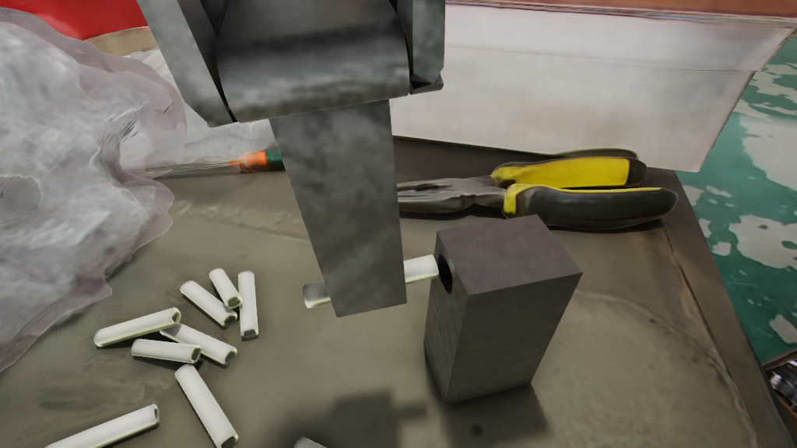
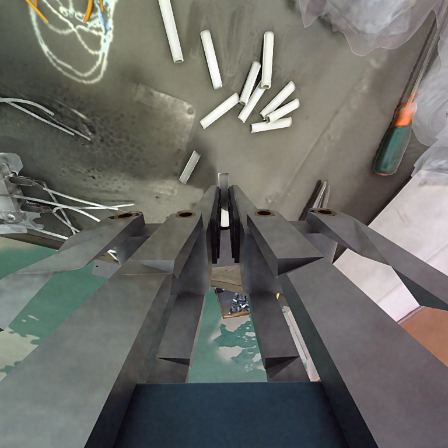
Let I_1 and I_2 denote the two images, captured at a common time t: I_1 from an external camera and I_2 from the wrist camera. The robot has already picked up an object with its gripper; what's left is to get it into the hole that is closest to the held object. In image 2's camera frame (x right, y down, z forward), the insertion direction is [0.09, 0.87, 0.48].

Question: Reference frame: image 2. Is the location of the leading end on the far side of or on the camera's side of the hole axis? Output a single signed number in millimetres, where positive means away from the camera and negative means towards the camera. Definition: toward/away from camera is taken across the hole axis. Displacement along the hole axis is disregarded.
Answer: -4.2
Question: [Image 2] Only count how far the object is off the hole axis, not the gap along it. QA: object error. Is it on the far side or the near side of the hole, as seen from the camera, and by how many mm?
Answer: Near side, 4.2 mm
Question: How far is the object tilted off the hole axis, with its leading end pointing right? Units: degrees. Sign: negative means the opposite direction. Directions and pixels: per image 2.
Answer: -3
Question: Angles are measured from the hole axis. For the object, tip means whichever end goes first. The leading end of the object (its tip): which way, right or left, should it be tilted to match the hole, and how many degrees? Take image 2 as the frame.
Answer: Right, 3°
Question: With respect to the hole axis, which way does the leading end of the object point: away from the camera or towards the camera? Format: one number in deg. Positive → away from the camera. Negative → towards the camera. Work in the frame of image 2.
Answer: -9
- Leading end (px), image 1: [435, 265]
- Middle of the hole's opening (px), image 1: [444, 273]
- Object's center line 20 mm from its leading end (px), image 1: [375, 280]
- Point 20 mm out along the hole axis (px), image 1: [385, 284]
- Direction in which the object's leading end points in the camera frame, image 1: [0.97, -0.22, 0.07]
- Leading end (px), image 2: [225, 225]
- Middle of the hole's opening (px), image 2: [224, 226]
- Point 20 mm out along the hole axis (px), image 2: [222, 205]
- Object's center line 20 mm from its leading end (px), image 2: [224, 202]
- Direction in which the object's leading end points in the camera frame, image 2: [0.04, 0.94, 0.34]
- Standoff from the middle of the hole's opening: 3.4 mm
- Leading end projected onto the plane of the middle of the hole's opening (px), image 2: [225, 229]
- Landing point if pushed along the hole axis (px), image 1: [445, 263]
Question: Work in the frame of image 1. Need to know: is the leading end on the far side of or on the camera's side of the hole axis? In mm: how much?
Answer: 2.9 mm to the camera's side
